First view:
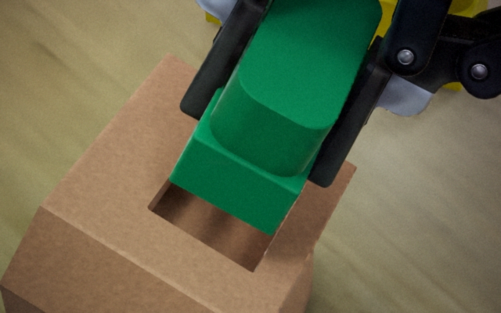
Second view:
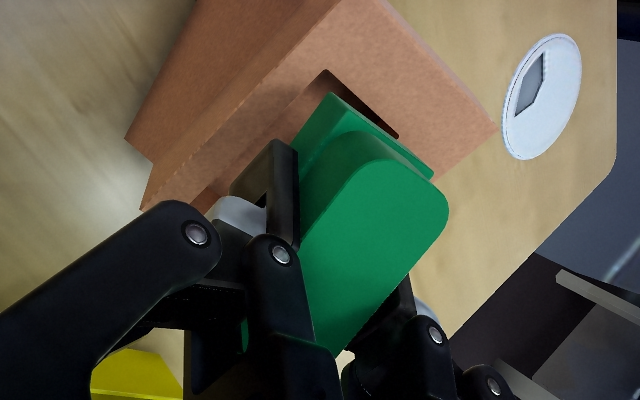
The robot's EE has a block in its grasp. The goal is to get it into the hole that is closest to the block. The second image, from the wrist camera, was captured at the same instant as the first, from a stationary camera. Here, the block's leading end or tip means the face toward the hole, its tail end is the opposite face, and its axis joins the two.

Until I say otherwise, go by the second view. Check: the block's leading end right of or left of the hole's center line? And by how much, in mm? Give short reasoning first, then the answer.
Leading end at (305, 207), hole at (291, 171)
Gap along the axis ≈ 19.4 mm
Pushed straight in, it lands at (301, 171)
Its miss has a component of 10.7 px right
Scale that way ≈ 3.11 px/mm
Offset = 10.7 / 3.11 = 3.4 mm
Answer: 3.4 mm right
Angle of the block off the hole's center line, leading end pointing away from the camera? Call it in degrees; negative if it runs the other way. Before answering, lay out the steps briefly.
Leading end at (305, 207)
30 mm back along its center line: (330, 259)
If it were straight, that would be at (312, 278)
The difference has a component of 15.4 px toward the camera
At about 2.98 px/mm, that's 15.4 / 2.98 = 5.2 mm
Its tail end leans asin(5.2 / 30) = 10° that way, so its leading end points away from the camera
Answer: +10
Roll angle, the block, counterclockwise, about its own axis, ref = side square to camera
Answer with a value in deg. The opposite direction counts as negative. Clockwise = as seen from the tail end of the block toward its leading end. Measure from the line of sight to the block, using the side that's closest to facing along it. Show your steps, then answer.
Across its leading end, its midline runs from (244, 286) to (371, 121)
Square to the camera, that would run from (208, 253) to (401, 161)
So it's rolled about 30° counterclockwise
Answer: +30
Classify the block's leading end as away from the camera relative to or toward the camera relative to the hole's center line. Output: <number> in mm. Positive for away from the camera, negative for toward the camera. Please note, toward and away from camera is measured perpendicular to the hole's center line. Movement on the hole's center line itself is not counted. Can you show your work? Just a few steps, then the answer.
The second view: leading end at (305, 207), hole at (291, 171)
The first view: leading end at (256, 133), hole at (236, 185)
Let g be the gap along the axis, d the offset away from the second view's camera, and s the offset to the right in the second view
s ≈ 3.4 mm
In the second view it looks 10.6 mm out along the axis: 0.54 g + 0.84 d - 0.02 s = 10.6
In the first view it looks 15.1 mm out along the axis: 0.84 g + 0.38 d - 0.39 s = 15.1
Solving: g = 19.5 mm, d = 0.2 mm
Answer: +0.2
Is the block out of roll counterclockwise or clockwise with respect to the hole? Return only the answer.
Counterclockwise
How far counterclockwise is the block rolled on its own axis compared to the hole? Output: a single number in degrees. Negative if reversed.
+5
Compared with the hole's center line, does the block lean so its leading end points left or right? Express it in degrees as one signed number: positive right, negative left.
-9
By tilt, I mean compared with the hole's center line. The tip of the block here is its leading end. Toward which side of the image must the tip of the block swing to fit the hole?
Right
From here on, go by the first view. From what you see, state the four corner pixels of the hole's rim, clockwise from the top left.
(220, 106), (317, 164), (253, 273), (146, 208)
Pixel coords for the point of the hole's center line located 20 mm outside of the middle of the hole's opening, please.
(267, 132)
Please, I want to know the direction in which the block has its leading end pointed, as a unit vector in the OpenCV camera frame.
[-0.37, 0.60, 0.71]
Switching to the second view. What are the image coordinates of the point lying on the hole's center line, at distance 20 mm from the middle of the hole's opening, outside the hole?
(293, 208)
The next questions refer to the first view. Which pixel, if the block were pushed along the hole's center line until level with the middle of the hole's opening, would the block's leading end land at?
(226, 184)
